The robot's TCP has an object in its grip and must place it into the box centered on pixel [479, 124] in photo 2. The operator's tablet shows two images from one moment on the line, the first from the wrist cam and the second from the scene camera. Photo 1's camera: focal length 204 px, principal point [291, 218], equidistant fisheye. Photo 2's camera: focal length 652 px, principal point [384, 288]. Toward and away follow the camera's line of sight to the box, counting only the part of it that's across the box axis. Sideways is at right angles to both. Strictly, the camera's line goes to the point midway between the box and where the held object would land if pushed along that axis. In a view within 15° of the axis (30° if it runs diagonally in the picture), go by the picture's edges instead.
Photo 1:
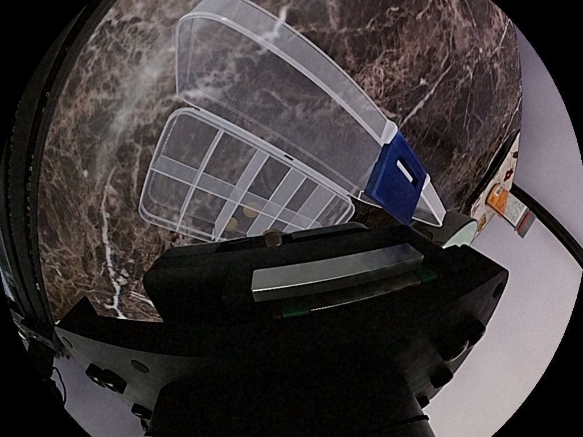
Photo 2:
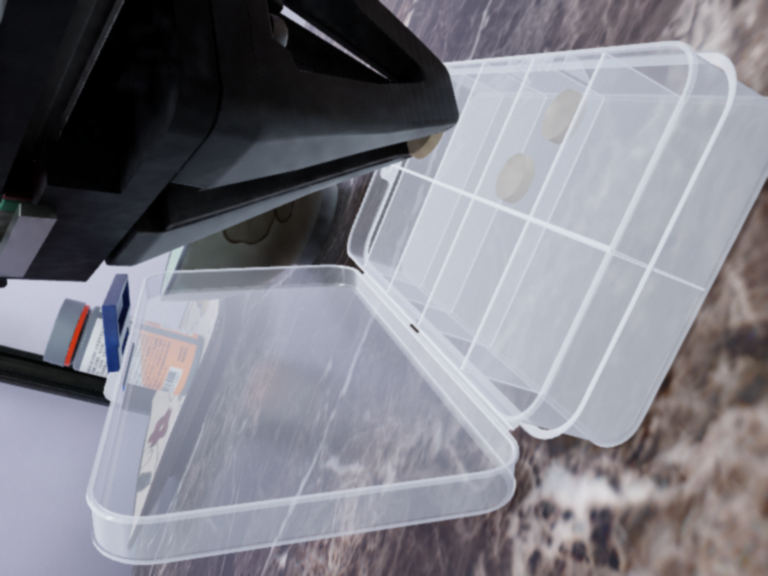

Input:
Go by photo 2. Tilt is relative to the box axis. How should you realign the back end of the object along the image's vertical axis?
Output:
Tilt it down
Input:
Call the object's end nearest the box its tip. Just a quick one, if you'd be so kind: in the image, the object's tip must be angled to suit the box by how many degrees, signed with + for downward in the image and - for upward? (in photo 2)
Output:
-7°
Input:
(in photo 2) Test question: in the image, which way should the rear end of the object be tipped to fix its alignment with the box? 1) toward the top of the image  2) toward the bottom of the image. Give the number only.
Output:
2
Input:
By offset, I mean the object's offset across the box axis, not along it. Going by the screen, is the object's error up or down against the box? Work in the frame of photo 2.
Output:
The error is down on the screen.
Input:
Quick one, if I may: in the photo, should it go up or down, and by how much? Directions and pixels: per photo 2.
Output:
Up, 7.6 mm
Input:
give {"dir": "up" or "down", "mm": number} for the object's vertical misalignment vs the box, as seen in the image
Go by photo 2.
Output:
{"dir": "down", "mm": 7.6}
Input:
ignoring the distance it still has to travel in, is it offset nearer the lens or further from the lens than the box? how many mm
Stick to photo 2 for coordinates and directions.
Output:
further from the lens, 14.0 mm
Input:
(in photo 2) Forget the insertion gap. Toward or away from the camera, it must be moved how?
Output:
Toward the camera
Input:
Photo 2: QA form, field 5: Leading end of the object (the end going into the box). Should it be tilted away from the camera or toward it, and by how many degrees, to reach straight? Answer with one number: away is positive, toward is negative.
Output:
-7°
